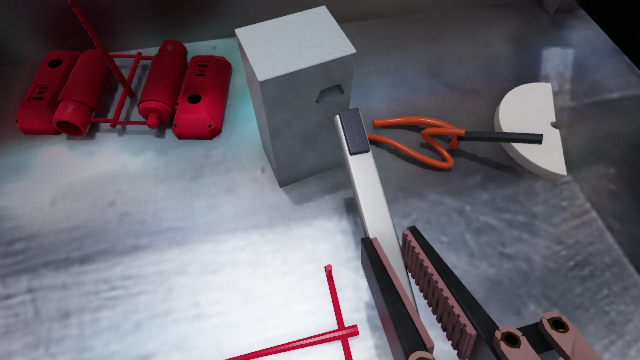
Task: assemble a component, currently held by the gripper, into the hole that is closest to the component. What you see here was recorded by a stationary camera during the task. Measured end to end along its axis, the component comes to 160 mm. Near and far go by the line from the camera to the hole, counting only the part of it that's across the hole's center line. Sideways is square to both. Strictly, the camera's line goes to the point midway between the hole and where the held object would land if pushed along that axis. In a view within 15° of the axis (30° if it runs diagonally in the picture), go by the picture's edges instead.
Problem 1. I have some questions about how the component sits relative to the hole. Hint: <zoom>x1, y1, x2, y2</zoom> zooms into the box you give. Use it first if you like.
<zoom>260, 20, 450, 210</zoom>
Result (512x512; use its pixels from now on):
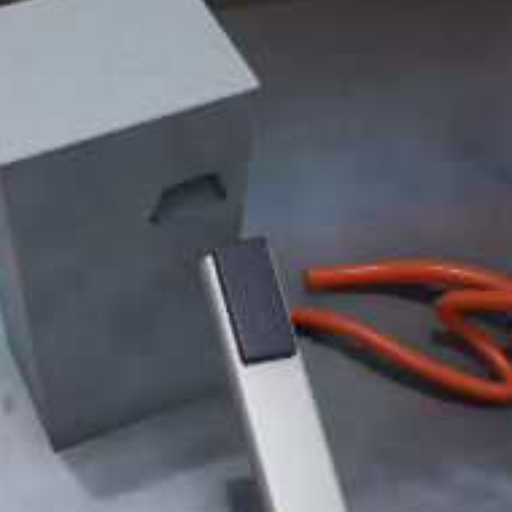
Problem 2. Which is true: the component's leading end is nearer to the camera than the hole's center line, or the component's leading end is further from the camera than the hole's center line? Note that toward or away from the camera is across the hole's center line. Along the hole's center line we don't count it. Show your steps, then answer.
Leading end at (234, 249), hole at (189, 198)
Gap along the axis ≈ 14.1 mm
Pushed straight in, it lands at (207, 204)
Its miss has a component of 14.8 px further from the camera
Scale that way ≈ 2.76 px/mm
Offset = 14.8 / 2.76 = 5.4 mm
Answer: further
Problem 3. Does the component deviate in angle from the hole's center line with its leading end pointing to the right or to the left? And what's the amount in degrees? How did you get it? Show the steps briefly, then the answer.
Leading end at (234, 249)
50 mm back along its center line: (294, 463)
If it were straight, that would be at (345, 433)
The difference has a component of 58.7 px to the left
At about 5.08 px/mm, that's 58.7 / 5.08 = 11.6 mm
Its rear end leans asin(11.6 / 50) = 13° that way, so its leading end points to the right
Answer: right, 13 degrees
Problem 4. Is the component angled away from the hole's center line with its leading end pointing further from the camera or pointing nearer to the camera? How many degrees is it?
nearer, 5 degrees
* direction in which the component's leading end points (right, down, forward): [-0.22, -0.92, 0.32]
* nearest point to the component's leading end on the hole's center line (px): (216, 244)
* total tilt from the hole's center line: 14 degrees
